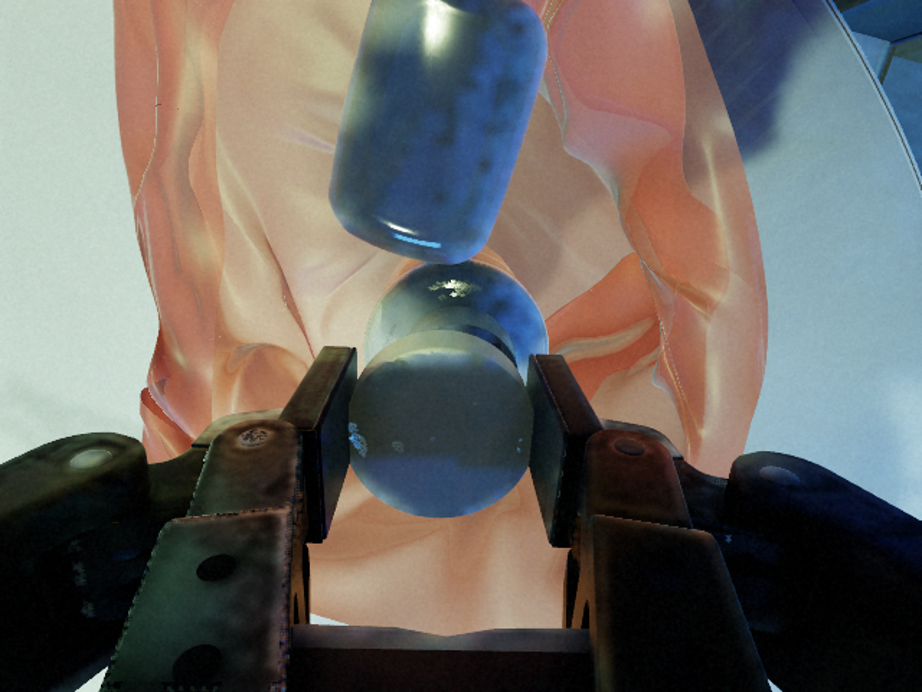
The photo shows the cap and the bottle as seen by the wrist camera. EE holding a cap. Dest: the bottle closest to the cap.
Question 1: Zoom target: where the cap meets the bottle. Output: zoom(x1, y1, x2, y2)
zoom(260, 210, 580, 530)
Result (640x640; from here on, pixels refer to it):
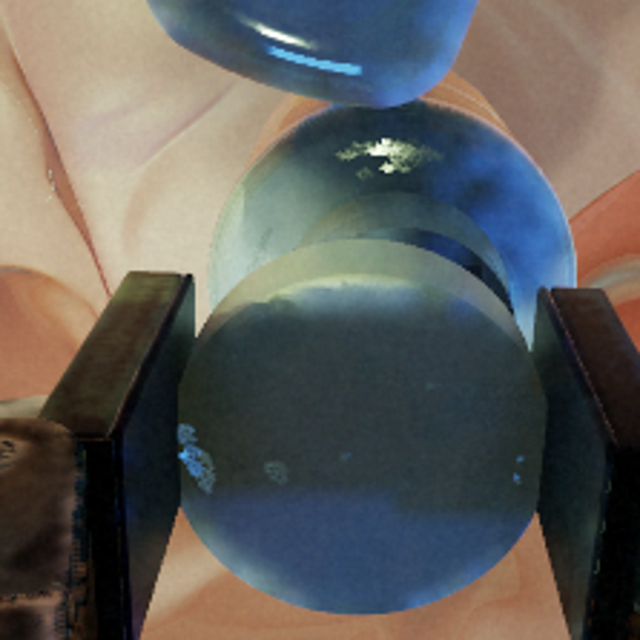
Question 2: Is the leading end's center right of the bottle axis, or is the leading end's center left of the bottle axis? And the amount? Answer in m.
left, 0.0048 m
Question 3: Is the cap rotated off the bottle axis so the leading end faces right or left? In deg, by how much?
0 degrees
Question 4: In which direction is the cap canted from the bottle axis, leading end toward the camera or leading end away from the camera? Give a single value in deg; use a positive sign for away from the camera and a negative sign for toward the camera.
-3
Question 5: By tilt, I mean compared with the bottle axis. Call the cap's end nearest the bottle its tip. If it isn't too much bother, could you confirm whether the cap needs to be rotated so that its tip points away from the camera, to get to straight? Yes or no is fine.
Yes
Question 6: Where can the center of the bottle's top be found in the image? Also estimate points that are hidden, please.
(398, 343)
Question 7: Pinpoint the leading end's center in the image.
(361, 406)
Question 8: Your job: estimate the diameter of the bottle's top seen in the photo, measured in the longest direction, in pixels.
241 px
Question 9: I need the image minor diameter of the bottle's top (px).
222 px
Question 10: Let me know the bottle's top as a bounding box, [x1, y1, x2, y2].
[277, 226, 517, 452]
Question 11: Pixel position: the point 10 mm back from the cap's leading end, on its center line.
(361, 452)
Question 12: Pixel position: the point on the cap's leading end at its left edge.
(184, 415)
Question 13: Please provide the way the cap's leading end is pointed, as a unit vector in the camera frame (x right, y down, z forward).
[-0.03, -0.35, 0.94]
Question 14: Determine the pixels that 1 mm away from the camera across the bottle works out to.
7.2
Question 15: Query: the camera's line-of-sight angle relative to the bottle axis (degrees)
21 degrees
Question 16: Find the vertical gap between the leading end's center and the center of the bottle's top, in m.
0.0203 m
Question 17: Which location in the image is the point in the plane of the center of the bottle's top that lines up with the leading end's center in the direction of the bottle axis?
(361, 341)
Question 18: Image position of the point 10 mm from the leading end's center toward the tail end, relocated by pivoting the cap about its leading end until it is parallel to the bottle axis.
(361, 447)
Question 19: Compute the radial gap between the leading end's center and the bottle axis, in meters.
0.0048 m
